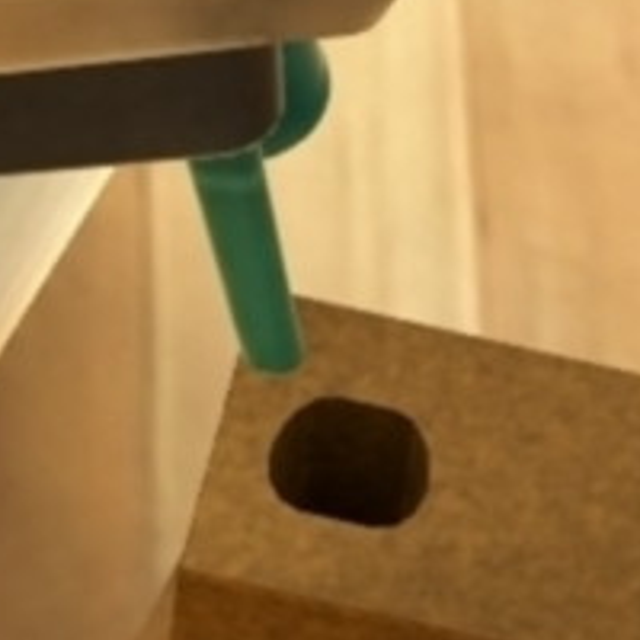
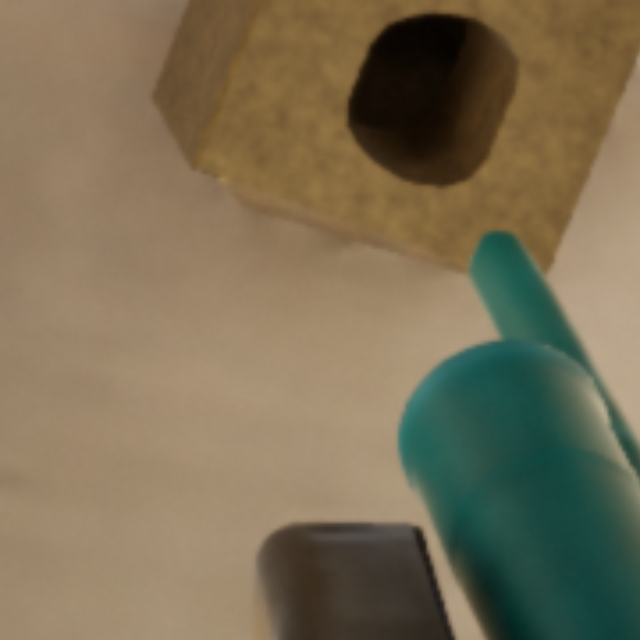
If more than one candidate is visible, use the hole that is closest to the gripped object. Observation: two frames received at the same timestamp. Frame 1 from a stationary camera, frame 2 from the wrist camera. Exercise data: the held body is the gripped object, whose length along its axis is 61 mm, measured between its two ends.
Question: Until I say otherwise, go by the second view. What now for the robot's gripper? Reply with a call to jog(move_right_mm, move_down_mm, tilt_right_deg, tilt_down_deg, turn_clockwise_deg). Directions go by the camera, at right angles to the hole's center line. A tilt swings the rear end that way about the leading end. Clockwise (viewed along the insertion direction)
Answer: jog(-0.9, -5.6, -1, -11, 0)
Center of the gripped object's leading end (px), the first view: x=276, y=365
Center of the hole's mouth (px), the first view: x=351, y=461
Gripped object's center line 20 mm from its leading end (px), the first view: x=235, y=188
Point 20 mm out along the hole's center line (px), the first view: x=375, y=279
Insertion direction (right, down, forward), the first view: [-0.05, 0.57, 0.82]
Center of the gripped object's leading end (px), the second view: x=491, y=251
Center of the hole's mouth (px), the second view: x=431, y=97
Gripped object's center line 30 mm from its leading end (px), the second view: x=629, y=535
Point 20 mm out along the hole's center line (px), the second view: x=507, y=182
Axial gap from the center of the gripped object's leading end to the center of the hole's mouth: 12.8 mm
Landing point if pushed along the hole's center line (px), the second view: x=443, y=193
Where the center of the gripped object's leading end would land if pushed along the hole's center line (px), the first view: x=262, y=480
